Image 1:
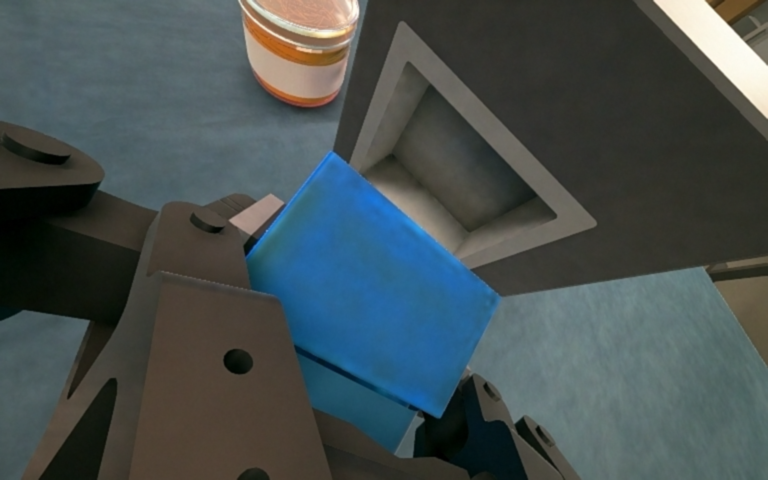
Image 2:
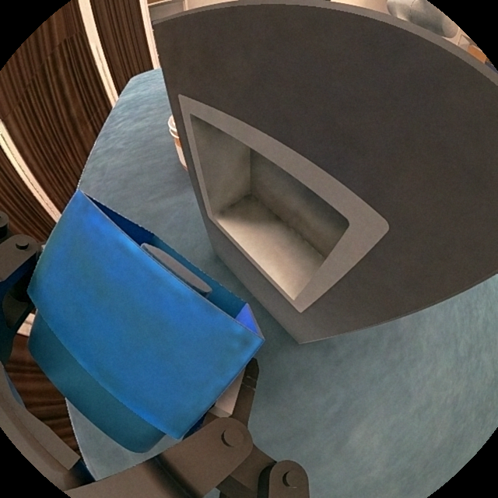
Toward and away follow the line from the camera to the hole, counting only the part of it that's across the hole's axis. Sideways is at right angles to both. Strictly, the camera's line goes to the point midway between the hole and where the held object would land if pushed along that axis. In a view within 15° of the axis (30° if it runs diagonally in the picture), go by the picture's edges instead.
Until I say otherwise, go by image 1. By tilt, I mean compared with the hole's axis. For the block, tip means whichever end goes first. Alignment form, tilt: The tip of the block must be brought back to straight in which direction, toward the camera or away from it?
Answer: The tip must be brought back 14.2° away from the camera.
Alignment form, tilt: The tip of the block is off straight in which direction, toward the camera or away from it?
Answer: The tip is off straight by 14.2° toward the camera.
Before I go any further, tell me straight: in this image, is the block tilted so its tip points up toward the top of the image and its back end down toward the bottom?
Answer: Yes
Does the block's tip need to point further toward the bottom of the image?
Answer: Yes
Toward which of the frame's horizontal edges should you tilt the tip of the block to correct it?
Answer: Toward the bottom edge
